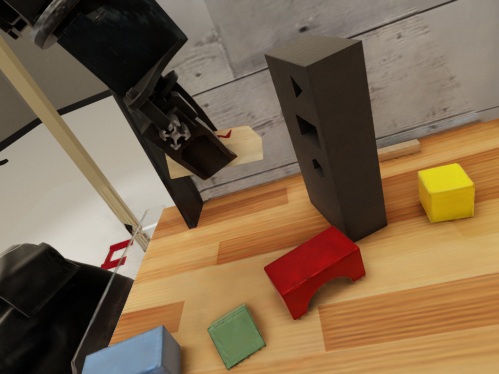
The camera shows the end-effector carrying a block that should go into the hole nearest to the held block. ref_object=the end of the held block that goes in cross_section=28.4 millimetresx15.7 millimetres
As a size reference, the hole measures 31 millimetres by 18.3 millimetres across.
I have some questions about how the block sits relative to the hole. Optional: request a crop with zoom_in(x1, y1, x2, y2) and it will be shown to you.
zoom_in(130, 40, 350, 260)
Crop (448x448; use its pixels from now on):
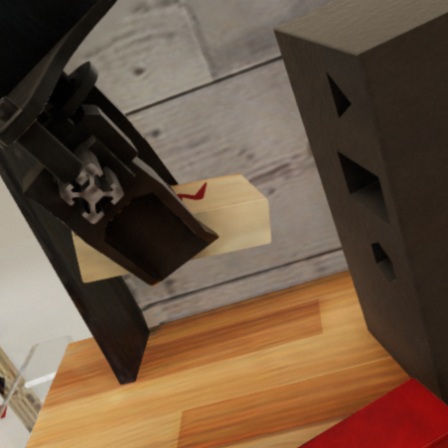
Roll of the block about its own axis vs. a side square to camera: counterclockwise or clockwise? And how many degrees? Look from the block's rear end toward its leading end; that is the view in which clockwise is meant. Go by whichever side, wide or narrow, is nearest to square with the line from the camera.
22 deg clockwise
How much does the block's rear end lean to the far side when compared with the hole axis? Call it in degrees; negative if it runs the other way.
-8
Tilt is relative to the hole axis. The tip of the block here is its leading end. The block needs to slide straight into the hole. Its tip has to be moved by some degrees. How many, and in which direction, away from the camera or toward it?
8 degrees, toward the camera.
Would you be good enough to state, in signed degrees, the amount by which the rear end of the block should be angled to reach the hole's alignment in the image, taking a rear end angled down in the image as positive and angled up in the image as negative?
+15°
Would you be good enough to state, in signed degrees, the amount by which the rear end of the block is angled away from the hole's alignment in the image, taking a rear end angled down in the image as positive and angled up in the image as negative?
-15°
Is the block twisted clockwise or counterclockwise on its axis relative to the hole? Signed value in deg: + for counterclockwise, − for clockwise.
1
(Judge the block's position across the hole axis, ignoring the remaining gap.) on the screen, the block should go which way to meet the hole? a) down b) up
a
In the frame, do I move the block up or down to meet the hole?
down
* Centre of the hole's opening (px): (363, 187)
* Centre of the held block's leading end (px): (256, 206)
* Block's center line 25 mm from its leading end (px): (183, 219)
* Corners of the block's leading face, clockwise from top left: (242, 172), (269, 198), (271, 243), (245, 213)
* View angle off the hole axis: 72 deg
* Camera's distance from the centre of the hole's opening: 22.0 cm
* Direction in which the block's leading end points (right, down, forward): [0.95, -0.21, 0.22]
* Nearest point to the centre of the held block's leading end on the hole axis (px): (269, 232)
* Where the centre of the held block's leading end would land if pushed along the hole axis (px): (350, 161)
